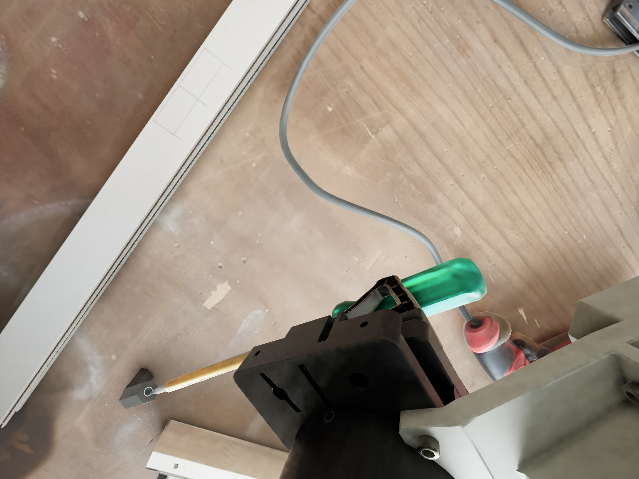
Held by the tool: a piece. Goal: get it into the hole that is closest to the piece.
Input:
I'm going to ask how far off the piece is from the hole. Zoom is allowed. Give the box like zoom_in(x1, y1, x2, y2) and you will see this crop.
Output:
zoom_in(110, 340, 210, 440)
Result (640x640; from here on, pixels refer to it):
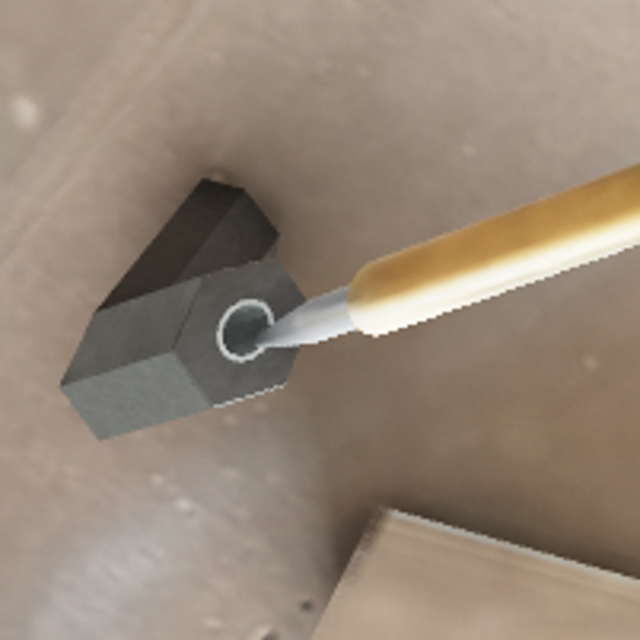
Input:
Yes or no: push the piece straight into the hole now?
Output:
No. Swing the piece's tail end 4.0° toward the viewer, pivoting on its leading end. Shift the piece 1.9 mm toward the top of the picture and 0.6 mm toward the viewer. Then slide it straight in.
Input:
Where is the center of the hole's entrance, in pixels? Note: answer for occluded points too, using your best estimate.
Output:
(246, 330)
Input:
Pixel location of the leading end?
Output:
(260, 339)
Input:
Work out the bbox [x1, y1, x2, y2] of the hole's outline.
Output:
[222, 303, 269, 356]
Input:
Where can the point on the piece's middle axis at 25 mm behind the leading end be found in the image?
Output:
(373, 299)
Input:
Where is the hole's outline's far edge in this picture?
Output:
(269, 322)
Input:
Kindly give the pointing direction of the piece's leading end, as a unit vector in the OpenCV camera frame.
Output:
[-0.84, 0.42, 0.34]
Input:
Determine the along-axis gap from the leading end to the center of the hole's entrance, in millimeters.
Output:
2.3
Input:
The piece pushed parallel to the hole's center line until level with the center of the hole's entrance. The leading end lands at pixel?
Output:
(251, 342)
